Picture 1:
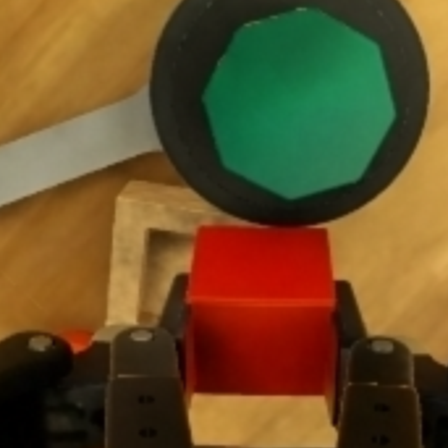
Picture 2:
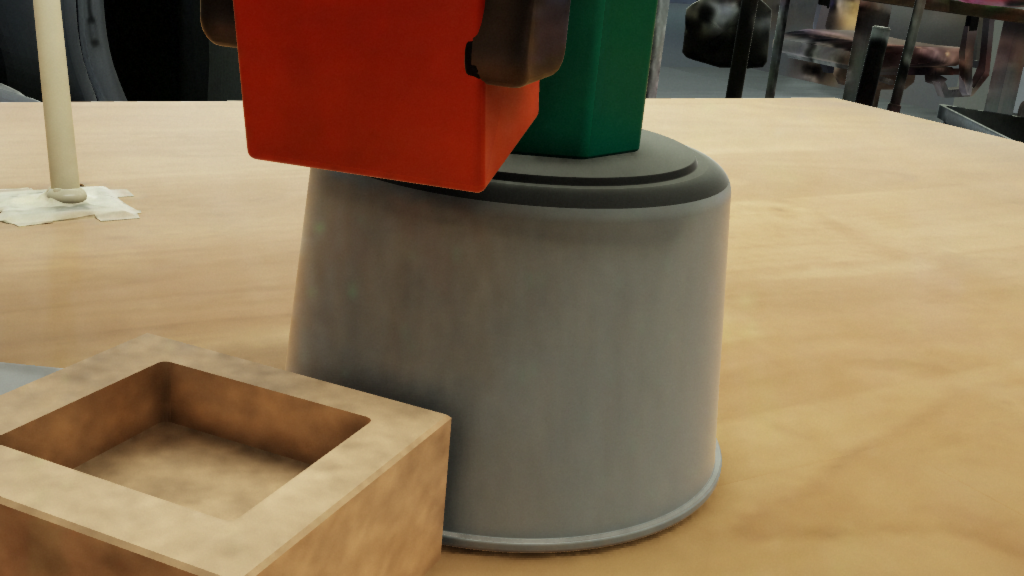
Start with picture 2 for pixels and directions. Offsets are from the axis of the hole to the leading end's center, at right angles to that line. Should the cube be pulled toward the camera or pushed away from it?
pulled

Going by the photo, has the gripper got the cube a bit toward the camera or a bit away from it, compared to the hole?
A bit away from the camera, 9.6 mm.

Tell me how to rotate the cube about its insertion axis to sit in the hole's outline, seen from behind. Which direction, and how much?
Clockwise, 8 degrees

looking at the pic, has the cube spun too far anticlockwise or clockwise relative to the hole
anticlockwise

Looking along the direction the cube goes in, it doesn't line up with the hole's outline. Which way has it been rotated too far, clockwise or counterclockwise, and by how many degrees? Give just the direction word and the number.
counterclockwise 8

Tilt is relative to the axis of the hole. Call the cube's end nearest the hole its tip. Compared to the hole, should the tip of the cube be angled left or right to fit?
Left.

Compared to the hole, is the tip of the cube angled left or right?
Right.

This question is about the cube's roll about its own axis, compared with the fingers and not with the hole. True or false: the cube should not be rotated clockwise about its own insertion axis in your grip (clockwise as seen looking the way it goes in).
False

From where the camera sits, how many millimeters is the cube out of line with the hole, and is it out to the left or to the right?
27.4 mm, to the right

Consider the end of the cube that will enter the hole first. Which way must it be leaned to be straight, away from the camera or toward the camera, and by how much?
Toward the camera, 11°
